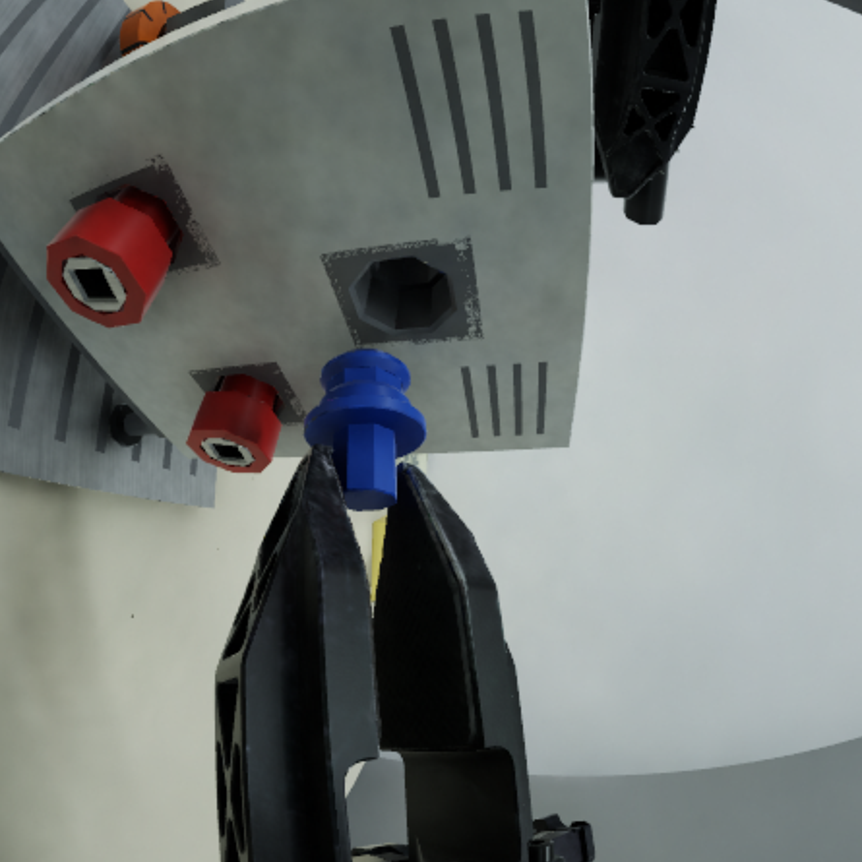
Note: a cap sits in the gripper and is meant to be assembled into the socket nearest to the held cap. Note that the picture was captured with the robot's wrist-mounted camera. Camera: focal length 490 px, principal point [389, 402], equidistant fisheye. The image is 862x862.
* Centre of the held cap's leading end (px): [365, 370]
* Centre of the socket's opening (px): [403, 297]
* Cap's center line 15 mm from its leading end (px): [365, 435]
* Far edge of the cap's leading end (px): [362, 392]
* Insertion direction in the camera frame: [0.10, -0.80, 0.59]
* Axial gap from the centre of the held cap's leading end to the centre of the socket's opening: 11.0 mm
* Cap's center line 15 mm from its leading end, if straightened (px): [355, 431]
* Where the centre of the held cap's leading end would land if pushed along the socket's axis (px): [371, 331]
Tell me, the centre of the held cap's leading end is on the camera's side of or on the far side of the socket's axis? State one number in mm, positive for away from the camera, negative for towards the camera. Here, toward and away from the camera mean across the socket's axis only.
11.1
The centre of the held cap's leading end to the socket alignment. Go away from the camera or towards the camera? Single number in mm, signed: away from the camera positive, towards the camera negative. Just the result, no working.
-11.1
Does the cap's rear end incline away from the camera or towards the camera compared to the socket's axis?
Away
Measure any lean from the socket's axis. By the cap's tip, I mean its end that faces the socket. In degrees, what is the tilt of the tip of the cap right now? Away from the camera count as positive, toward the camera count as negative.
-4.2°
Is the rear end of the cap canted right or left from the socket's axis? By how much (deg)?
7.3 deg right
